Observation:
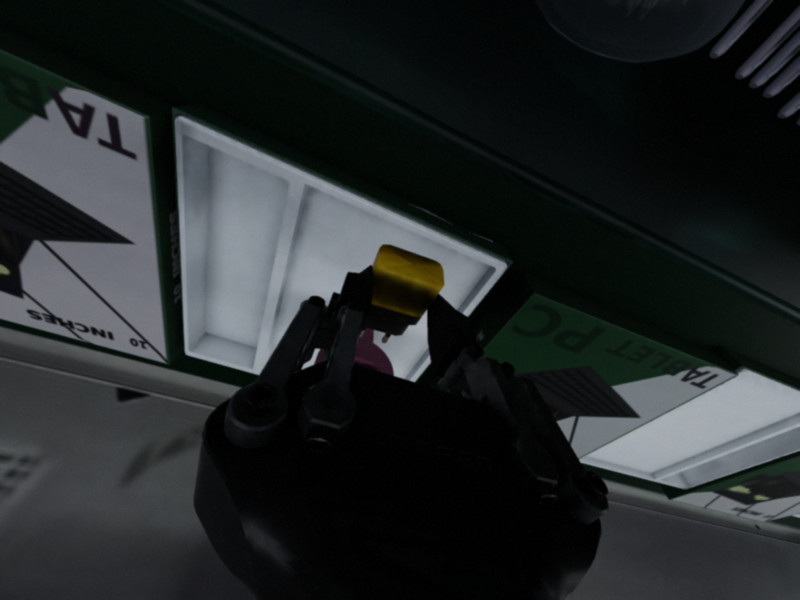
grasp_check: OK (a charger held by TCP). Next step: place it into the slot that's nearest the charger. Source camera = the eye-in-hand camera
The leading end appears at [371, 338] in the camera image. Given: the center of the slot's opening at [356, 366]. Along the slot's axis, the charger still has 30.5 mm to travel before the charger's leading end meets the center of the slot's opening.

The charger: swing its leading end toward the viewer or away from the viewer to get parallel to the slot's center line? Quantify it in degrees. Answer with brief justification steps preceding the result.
Leading end at [371, 338]
50 mm back along its center line: [396, 294]
If it were straight, that would be at [398, 287]
The difference has a component of 7.0 px toward the viewer
At about 0.92 px/mm, that's 7.0 / 0.92 = 7.6 mm
Its back end leans asin(7.6 / 50) = 9° that way, so its leading end points away from the viewer
=> 9 degrees toward
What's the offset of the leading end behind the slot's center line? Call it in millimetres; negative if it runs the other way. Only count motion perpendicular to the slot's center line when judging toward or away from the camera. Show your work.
Leading end at [371, 338], slot at [356, 366]
Gap along the axis ≈ 30.5 mm
Pushed straight in, it lands at [358, 363]
Its miss has a component of 3.0 px away from the viewer
Scale that way ≈ 1.03 px/mm
Offset = 3.0 / 1.03 = 2.9 mm
=> +2.9
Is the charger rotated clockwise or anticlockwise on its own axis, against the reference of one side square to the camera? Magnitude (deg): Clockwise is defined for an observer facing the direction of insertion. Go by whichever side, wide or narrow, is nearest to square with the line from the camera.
17 degrees anticlockwise
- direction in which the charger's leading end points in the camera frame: [-0.36, 0.62, 0.69]
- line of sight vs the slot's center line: 39 degrees
